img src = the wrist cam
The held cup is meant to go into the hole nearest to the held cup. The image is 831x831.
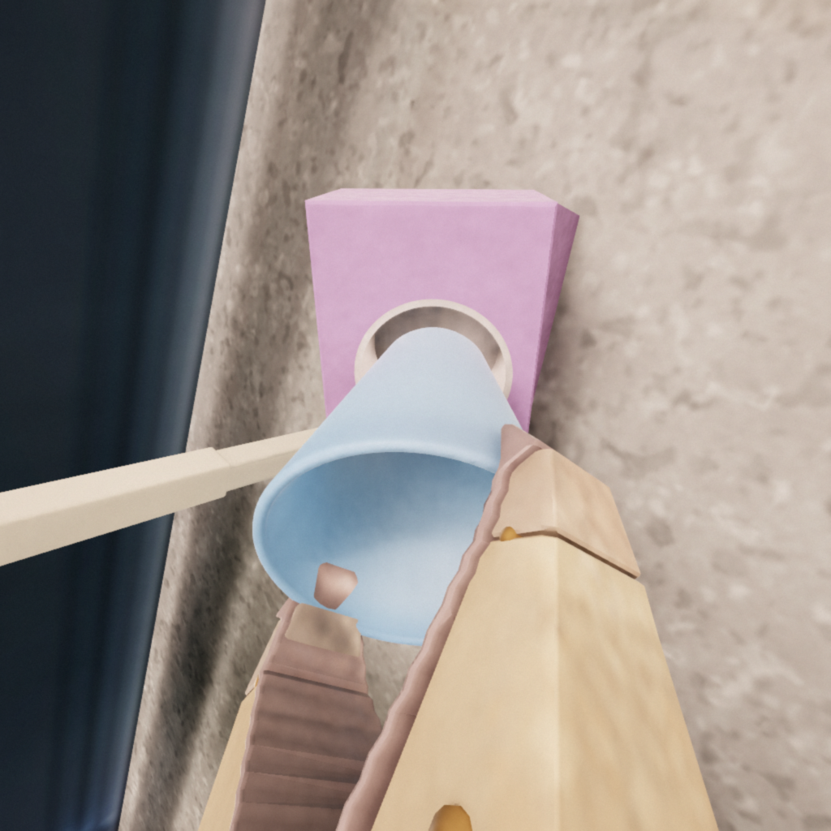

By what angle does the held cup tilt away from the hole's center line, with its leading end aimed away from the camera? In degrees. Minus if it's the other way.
-9
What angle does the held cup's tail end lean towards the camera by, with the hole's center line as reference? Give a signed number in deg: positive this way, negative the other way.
-9
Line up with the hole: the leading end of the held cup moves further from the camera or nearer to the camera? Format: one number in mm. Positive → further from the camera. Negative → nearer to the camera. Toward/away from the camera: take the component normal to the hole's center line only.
5.1
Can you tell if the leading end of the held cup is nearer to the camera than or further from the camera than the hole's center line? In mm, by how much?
5.1 mm nearer
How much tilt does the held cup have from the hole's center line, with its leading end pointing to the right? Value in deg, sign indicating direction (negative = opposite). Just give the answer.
1
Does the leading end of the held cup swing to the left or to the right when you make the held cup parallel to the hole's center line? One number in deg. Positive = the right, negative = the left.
-1
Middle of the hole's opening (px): [432, 377]
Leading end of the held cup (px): [434, 371]
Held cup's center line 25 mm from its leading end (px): [429, 408]
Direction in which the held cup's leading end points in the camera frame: [0.10, -0.61, 0.78]
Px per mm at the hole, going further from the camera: 2.2
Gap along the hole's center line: 5.1 mm
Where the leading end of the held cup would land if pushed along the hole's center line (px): [435, 366]
